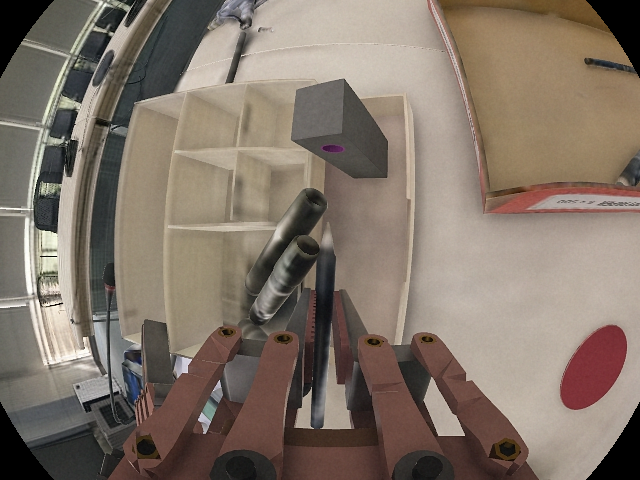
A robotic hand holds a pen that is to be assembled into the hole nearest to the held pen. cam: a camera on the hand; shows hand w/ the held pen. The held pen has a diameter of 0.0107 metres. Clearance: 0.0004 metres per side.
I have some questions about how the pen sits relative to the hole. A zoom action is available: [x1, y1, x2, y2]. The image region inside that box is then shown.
[250, 140, 450, 340]
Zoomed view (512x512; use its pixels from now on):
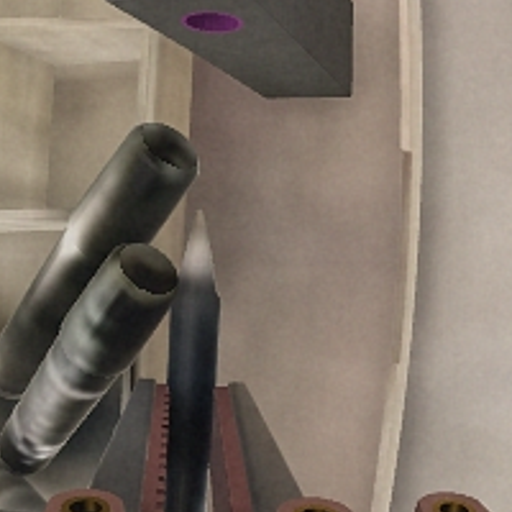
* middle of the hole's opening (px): [212, 22]
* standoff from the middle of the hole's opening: 40 mm
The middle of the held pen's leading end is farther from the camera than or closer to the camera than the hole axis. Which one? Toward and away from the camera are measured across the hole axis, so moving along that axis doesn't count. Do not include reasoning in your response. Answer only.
farther
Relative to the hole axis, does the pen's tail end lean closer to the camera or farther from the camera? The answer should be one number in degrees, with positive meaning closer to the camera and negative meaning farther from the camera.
-1
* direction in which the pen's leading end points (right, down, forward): [0.05, -1.00, -0.06]
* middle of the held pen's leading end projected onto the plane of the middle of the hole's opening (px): [210, 26]
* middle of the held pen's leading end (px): [200, 209]
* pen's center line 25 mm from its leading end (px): [194, 326]
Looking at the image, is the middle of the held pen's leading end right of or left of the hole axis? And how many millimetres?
0 mm
